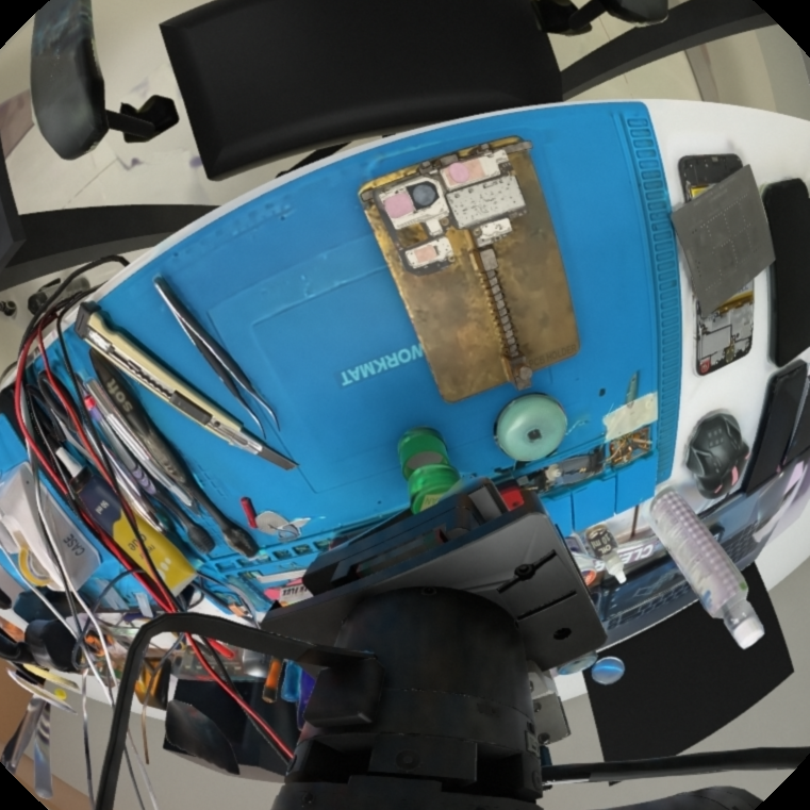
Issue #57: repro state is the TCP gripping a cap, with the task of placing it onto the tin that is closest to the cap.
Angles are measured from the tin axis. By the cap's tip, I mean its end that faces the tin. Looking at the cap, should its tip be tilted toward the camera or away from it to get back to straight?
away
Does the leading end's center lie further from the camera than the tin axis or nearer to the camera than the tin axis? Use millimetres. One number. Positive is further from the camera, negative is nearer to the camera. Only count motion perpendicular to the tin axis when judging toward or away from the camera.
8.5
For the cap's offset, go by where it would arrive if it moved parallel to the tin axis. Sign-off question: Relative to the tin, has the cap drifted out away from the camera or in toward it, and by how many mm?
Out away from the camera, 8.5 mm
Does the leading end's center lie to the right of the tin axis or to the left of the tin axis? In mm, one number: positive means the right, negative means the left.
2.6
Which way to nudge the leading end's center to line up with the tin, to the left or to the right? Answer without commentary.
Left
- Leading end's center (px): (434, 483)
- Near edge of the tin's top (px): (422, 449)
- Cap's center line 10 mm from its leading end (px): (437, 496)
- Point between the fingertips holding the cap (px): (442, 501)
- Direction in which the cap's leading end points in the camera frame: [-0.09, -0.53, 0.84]
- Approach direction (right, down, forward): [-0.07, -0.47, 0.88]
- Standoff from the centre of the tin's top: 3.2 mm
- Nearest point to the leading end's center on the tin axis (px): (427, 472)
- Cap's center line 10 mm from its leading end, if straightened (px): (437, 495)
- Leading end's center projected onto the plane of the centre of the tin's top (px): (433, 479)
